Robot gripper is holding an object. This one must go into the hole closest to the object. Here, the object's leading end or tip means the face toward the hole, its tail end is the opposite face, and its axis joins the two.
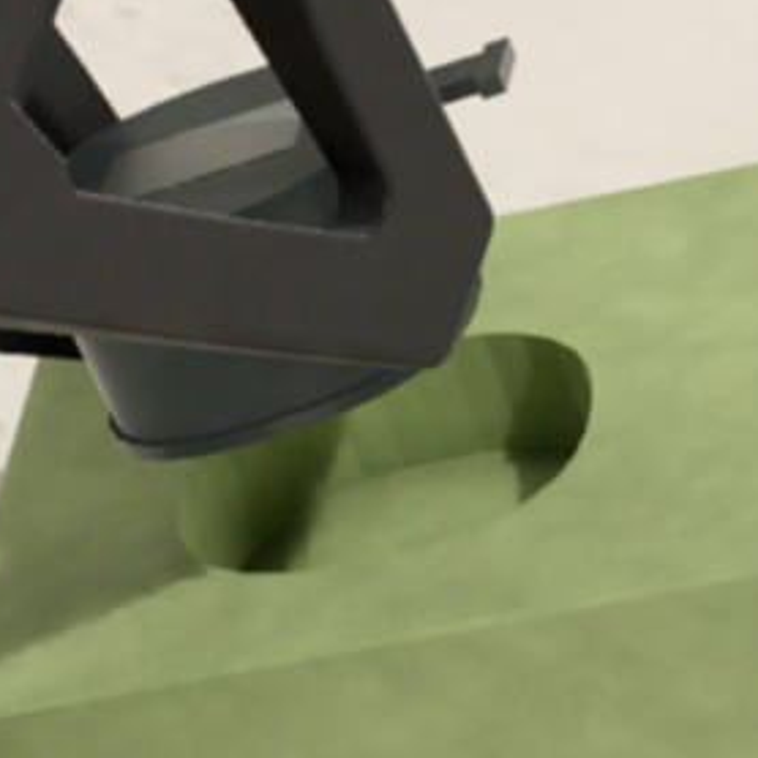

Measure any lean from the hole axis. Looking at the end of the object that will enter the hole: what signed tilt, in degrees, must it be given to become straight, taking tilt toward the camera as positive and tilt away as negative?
-7°
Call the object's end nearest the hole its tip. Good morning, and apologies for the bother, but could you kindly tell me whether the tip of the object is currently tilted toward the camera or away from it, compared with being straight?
Toward
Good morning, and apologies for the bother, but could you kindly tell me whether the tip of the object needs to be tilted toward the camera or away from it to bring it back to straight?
Away
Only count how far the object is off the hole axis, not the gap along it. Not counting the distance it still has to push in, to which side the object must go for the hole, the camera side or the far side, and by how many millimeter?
To the far side, 2 mm.
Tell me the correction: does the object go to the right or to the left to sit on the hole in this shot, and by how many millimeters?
To the right, 4 millimeters
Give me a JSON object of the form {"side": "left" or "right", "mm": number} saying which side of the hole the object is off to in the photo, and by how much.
{"side": "left", "mm": 4}
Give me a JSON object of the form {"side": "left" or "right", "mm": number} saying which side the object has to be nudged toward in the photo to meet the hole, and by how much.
{"side": "right", "mm": 4}
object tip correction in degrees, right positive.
-4
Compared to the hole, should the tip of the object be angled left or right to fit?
Left.
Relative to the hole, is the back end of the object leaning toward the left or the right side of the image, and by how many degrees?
Toward the left side, 4 degrees
